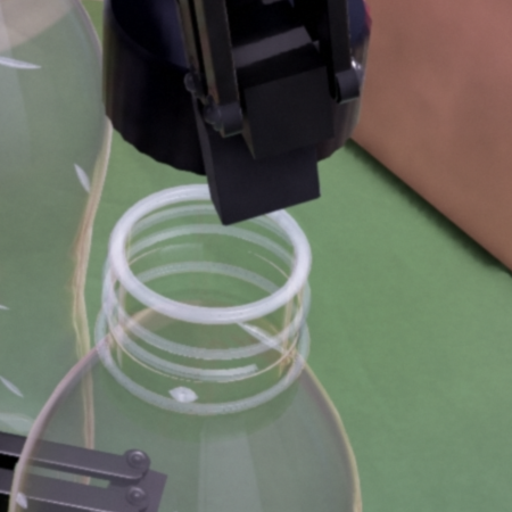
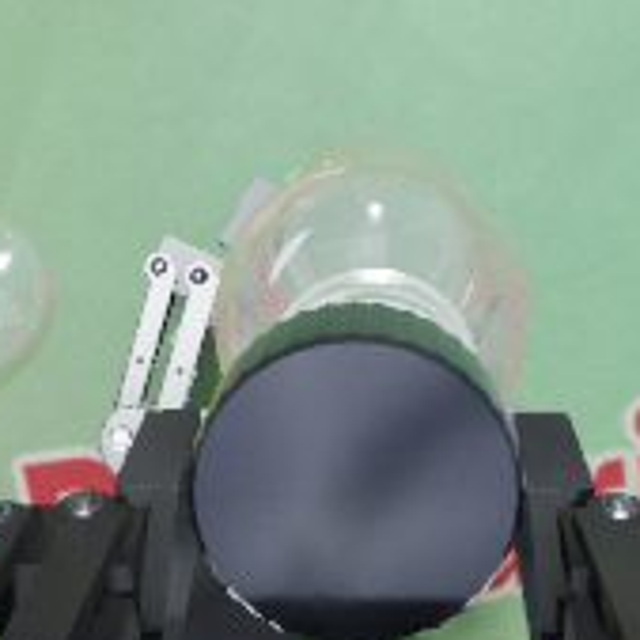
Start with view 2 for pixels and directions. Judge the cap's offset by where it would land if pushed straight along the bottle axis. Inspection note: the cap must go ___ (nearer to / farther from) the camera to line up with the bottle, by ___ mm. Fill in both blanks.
Farther from, 1.9 mm

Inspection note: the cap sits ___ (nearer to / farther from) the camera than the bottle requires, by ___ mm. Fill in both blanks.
Nearer to, 1.9 mm

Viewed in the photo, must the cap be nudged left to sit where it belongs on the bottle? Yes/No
No
